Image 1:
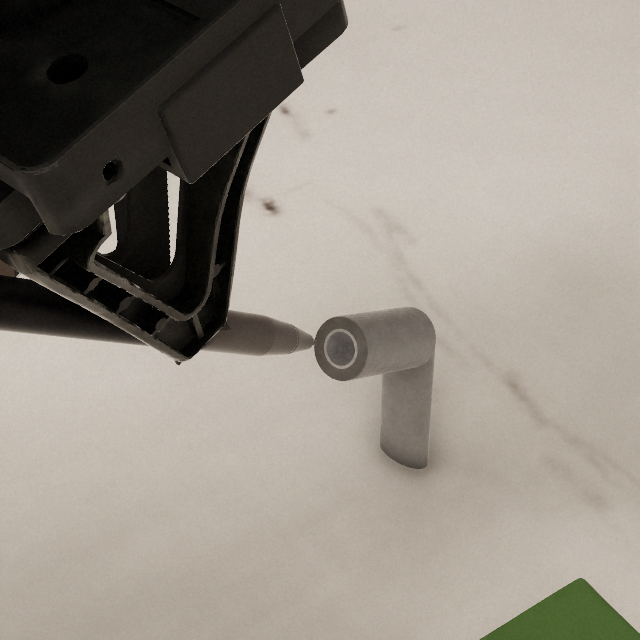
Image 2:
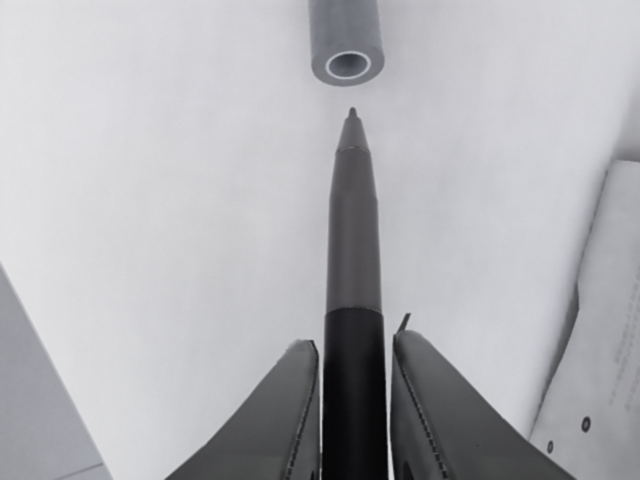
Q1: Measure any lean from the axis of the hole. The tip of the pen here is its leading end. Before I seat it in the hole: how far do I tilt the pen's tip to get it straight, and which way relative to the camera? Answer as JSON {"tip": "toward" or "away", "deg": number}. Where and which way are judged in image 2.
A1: {"tip": "toward", "deg": 8.6}
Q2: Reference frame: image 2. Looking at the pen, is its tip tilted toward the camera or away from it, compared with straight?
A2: away
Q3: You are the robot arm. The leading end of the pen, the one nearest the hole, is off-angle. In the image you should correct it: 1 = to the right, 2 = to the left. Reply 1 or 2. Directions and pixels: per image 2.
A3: 2
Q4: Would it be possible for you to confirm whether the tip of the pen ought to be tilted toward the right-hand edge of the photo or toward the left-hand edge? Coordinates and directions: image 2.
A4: It ought to be tilted toward the left-hand edge.
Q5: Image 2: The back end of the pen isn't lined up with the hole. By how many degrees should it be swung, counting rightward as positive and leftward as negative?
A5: +3.8°
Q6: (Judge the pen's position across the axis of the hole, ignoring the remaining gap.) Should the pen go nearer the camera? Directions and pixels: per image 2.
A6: No
